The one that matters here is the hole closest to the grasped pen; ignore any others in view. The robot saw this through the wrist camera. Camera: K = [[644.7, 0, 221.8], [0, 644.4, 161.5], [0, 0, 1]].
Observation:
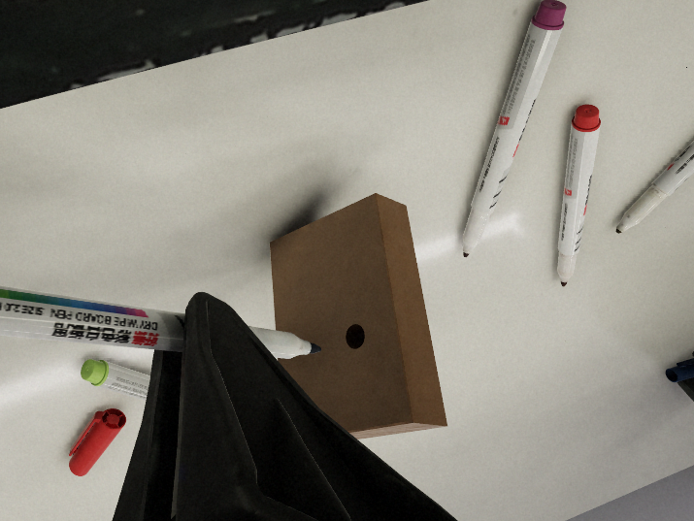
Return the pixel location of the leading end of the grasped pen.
[320, 349]
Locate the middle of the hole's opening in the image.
[355, 336]
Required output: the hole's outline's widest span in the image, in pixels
25 px
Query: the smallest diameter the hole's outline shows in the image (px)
19 px
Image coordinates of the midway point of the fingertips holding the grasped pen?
[221, 338]
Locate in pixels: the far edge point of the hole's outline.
[346, 334]
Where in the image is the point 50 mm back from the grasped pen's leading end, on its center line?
[203, 335]
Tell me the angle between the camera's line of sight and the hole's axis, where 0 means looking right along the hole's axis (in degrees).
41°
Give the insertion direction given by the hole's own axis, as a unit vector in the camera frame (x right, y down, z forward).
[0.78, 0.29, 0.56]
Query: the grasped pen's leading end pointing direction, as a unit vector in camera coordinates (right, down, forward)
[0.76, 0.26, 0.60]
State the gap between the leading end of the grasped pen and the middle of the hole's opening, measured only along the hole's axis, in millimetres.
14.2 mm
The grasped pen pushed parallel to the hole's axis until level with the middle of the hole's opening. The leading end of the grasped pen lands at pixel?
[349, 354]
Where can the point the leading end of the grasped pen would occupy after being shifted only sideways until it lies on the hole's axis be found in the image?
[326, 330]
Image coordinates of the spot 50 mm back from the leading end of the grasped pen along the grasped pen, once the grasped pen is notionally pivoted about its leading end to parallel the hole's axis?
[199, 327]
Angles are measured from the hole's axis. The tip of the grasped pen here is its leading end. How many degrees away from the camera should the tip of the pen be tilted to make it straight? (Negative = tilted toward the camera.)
-3°
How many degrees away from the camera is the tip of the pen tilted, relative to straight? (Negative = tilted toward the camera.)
3°
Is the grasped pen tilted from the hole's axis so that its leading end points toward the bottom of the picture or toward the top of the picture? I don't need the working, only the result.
Up
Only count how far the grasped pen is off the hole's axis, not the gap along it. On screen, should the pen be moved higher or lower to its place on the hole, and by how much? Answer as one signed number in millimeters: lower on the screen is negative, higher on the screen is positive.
+6.3 mm
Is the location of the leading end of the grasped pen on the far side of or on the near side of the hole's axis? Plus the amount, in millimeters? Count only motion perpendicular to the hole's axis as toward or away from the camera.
Far side, 1.5 mm
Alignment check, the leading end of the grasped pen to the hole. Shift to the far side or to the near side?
Near side
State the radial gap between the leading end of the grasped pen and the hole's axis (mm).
6.5 mm
